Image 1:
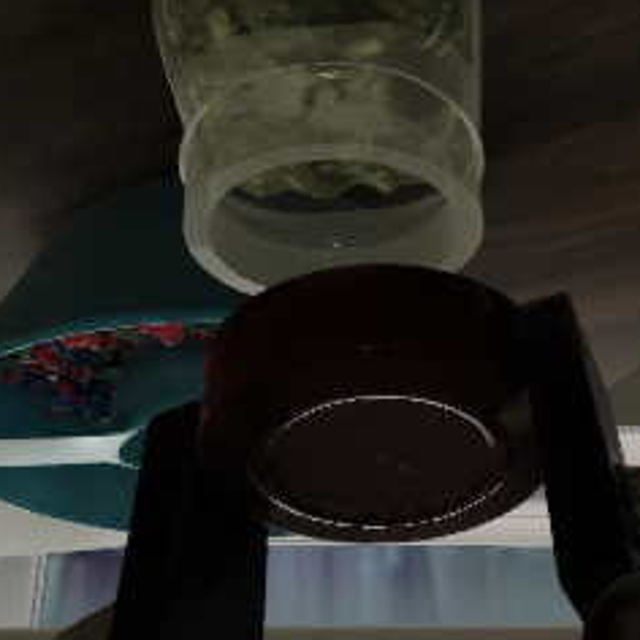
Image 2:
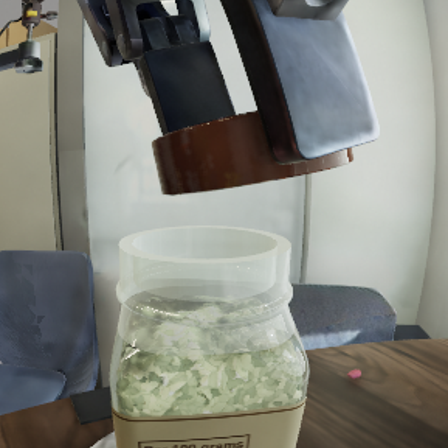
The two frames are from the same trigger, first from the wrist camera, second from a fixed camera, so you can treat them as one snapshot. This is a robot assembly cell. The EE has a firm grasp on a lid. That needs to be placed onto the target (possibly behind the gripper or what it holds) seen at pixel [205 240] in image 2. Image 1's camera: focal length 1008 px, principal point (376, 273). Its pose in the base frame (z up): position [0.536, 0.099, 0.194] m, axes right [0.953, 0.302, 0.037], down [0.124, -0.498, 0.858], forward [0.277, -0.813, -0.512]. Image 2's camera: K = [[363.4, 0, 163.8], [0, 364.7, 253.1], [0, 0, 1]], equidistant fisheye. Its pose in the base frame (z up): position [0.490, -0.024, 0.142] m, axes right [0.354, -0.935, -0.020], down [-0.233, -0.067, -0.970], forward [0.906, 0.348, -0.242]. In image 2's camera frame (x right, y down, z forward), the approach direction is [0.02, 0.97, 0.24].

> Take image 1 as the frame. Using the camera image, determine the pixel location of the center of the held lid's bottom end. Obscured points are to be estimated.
(377, 379)
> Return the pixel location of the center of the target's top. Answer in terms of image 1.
(334, 236)
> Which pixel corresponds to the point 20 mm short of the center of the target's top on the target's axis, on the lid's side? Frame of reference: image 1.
(336, 380)
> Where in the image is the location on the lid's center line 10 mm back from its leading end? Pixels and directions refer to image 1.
(379, 444)
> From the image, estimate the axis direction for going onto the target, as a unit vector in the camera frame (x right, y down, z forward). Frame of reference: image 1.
[-0.04, -0.86, 0.51]
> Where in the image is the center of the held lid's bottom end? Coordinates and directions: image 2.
(257, 174)
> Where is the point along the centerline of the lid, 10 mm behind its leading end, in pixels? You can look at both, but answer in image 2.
(249, 131)
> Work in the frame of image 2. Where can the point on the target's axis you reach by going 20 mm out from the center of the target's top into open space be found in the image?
(204, 147)
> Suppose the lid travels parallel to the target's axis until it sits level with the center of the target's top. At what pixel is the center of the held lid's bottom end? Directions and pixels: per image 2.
(256, 235)
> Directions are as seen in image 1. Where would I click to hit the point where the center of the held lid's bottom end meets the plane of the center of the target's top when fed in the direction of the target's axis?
(373, 284)
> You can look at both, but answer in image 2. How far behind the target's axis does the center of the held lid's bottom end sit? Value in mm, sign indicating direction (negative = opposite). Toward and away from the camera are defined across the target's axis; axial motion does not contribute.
7
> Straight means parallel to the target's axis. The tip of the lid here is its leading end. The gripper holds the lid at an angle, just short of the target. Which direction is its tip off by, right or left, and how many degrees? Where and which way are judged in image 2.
Right, 11 degrees
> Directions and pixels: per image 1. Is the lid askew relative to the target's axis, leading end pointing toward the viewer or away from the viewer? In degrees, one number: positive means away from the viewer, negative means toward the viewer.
12
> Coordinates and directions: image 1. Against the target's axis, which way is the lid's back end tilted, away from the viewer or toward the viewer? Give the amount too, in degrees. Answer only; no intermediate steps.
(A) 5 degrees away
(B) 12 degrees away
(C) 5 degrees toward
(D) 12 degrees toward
D
